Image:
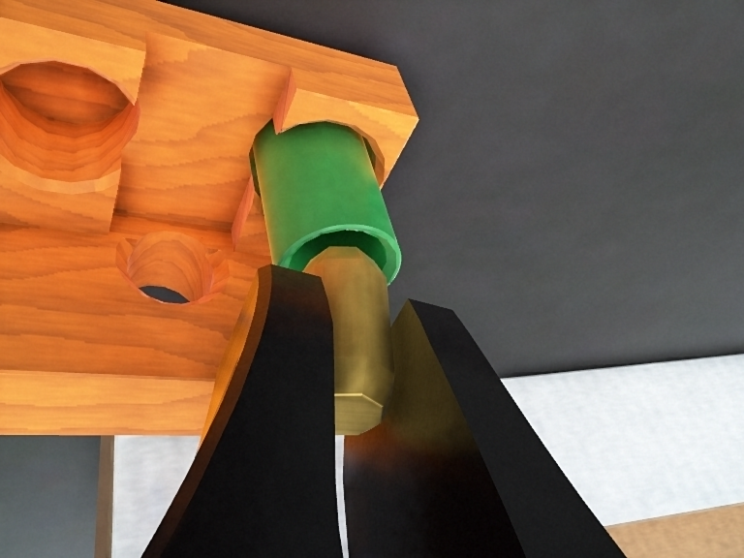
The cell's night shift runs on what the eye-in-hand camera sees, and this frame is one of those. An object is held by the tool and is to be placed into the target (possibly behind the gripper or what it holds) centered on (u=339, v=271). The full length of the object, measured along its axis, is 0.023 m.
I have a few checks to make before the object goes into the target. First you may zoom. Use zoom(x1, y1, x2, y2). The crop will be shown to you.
zoom(90, 148, 500, 558)
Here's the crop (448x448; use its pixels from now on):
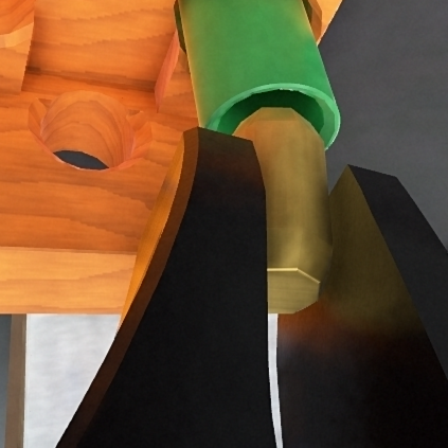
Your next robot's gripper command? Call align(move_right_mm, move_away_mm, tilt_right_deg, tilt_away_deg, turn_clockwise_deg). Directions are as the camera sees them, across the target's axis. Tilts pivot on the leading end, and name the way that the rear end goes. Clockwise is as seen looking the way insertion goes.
align(-0.5, 4.6, 9, 6, 0)
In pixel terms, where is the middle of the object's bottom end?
(275, 130)
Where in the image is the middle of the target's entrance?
(272, 134)
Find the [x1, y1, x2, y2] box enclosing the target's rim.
[212, 93, 330, 171]
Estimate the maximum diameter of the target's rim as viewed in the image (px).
120
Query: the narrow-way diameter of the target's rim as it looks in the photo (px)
76
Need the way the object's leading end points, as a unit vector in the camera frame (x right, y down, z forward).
[-0.05, -0.71, 0.70]
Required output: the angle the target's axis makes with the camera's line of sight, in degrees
50.3
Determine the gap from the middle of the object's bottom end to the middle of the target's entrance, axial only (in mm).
3.3
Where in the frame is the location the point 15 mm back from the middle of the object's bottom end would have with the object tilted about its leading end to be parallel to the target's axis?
(301, 233)
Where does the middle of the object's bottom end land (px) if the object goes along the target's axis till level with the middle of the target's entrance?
(270, 111)
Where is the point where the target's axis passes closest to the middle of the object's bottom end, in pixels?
(277, 154)
